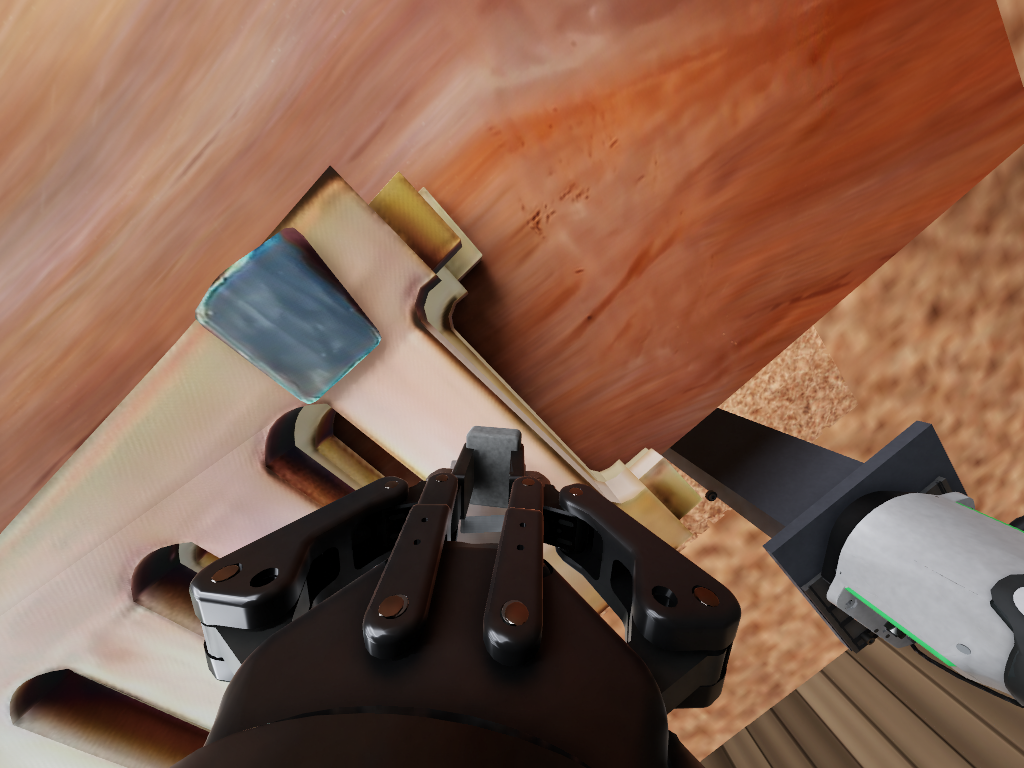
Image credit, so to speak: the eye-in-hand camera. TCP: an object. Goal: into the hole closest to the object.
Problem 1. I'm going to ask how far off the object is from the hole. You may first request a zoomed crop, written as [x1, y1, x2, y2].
[400, 410, 580, 590]
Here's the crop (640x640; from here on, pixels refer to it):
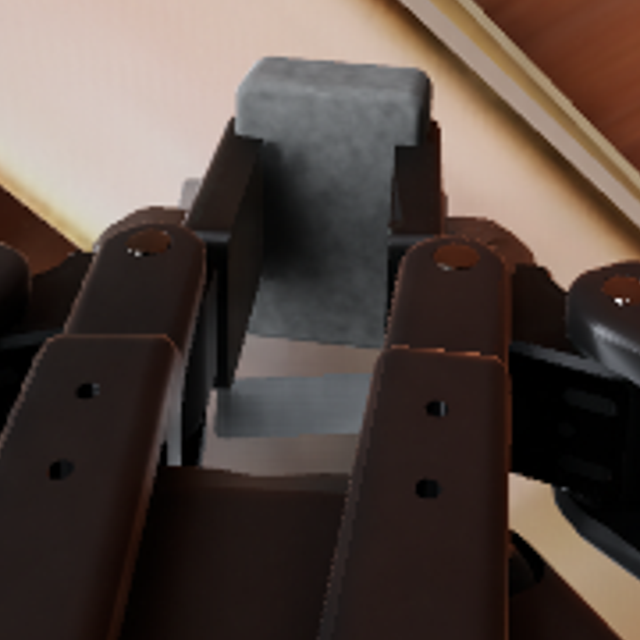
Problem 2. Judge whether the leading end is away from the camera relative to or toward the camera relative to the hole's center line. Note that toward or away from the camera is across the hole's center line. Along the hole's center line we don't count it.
away
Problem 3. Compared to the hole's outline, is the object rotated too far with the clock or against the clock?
with
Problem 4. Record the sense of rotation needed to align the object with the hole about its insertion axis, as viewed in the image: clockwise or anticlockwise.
anticlockwise
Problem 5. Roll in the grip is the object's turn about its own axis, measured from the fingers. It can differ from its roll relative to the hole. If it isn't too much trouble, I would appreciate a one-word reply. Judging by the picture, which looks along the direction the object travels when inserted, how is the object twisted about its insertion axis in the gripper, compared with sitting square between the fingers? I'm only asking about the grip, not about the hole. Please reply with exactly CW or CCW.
CW
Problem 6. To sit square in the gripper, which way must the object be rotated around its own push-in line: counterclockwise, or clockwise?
It must be rotated counterclockwise, by 6 degrees.
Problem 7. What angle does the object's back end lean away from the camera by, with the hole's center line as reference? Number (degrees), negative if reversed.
-1
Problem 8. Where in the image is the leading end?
(330, 324)
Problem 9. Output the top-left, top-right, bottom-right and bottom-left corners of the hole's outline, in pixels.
(218, 379), (404, 371), (414, 430), (212, 439)
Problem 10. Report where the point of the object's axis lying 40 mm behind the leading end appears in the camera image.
(335, 85)
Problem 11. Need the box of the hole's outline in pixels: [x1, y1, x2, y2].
[212, 371, 414, 439]
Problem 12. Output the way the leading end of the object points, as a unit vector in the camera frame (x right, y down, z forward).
[-0.03, 0.97, 0.23]
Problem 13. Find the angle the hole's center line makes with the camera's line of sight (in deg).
52°
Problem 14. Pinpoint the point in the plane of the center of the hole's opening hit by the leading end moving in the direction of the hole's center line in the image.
(329, 375)
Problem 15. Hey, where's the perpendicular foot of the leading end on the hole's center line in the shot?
(314, 351)
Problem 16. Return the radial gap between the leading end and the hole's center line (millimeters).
7.0 mm
